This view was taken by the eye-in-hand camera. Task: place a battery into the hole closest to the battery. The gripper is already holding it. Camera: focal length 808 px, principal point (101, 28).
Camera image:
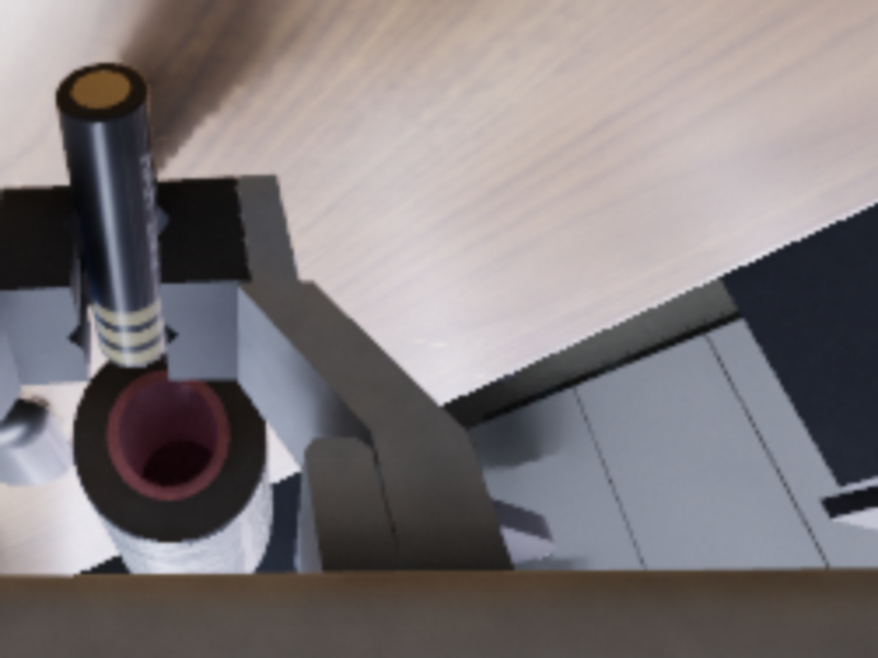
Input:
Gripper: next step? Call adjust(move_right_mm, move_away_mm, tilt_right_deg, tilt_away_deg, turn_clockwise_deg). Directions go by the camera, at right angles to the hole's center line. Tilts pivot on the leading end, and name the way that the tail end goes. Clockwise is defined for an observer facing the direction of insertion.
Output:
adjust(0.8, -6.3, -6, -10, 0)
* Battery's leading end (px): (134, 340)
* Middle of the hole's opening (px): (167, 431)
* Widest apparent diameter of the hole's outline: 105 px
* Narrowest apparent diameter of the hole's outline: 99 px
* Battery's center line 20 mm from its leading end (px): (121, 242)
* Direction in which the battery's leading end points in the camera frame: [0.11, 0.83, 0.55]
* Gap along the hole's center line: 18.6 mm
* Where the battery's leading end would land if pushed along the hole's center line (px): (150, 392)
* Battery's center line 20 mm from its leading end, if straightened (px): (112, 269)
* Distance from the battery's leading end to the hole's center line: 6.3 mm
